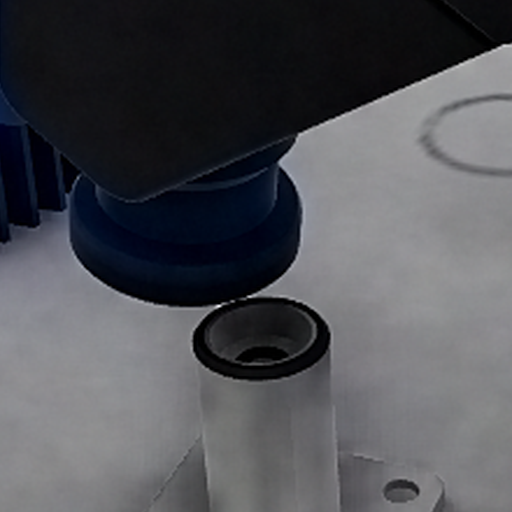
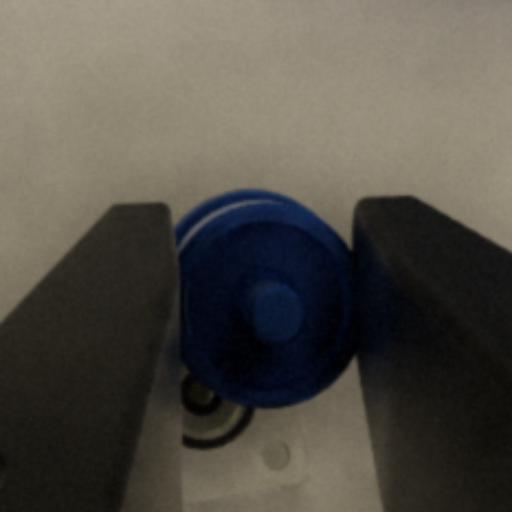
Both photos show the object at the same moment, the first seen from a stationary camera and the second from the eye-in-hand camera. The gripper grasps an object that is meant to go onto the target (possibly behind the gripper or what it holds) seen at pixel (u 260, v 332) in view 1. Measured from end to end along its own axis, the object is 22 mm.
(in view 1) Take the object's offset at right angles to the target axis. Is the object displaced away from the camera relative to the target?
Yes
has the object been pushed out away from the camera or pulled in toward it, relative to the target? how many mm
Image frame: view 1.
pushed out away from the camera, 7 mm
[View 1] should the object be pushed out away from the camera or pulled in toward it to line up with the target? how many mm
pulled in toward the camera, 7 mm
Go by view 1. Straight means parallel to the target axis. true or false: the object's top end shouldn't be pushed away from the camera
false
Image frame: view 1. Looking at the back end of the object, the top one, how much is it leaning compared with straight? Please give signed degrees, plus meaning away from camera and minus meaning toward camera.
-6°
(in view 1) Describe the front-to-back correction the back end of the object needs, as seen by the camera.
Leaning away from the camera
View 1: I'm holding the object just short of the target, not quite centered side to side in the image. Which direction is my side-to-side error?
Leftward.
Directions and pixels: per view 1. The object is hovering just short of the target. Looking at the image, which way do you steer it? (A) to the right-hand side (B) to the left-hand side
A
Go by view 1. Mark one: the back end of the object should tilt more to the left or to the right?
left
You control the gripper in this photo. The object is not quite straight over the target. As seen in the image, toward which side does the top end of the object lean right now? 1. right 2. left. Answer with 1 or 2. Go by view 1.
1
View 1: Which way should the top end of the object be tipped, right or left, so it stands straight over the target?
It should be tipped left.
